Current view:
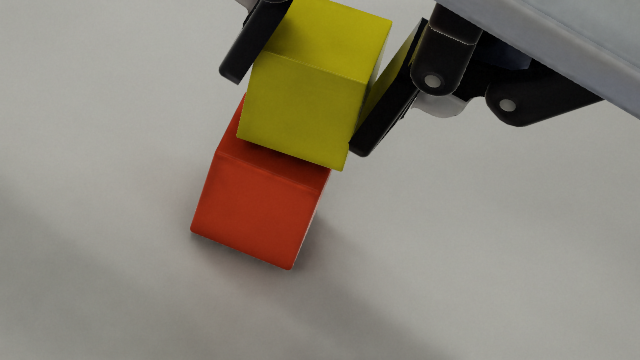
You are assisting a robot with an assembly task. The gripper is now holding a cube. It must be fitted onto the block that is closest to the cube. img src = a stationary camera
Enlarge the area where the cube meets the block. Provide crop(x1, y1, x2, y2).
crop(180, 0, 450, 270)
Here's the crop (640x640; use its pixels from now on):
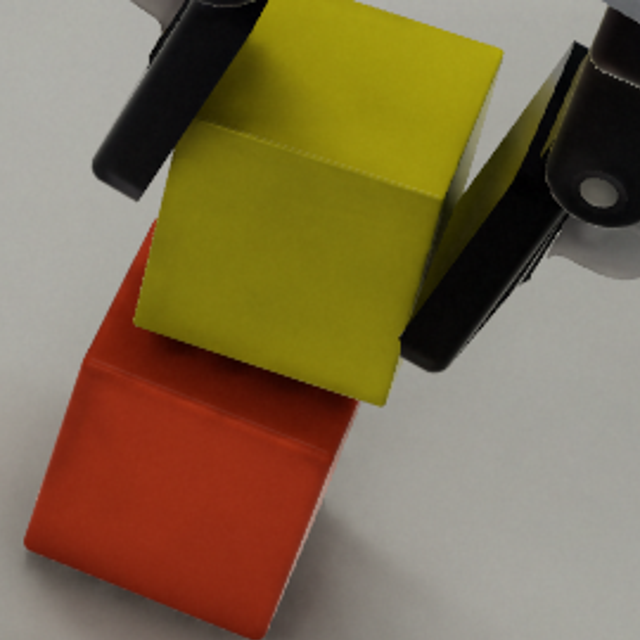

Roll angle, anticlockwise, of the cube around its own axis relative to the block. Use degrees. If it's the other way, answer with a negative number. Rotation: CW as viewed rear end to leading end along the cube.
0

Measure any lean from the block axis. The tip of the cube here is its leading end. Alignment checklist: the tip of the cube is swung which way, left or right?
right

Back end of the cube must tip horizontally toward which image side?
Right

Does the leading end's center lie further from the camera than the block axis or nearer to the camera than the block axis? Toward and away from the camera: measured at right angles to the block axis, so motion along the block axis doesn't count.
Further

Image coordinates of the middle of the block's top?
(243, 330)

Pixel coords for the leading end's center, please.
(291, 290)

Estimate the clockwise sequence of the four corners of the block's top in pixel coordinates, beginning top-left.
(157, 208), (399, 302), (334, 458), (80, 359)

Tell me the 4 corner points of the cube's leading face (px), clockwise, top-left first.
(204, 175), (445, 254), (383, 410), (131, 326)

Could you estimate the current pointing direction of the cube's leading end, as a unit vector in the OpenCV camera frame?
[-0.21, 0.74, 0.64]

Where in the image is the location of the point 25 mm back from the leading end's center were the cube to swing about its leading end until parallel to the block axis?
(350, 120)

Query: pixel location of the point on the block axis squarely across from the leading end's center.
(251, 306)

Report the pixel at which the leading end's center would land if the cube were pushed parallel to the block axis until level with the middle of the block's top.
(283, 313)

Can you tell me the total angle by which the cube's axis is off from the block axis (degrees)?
3°
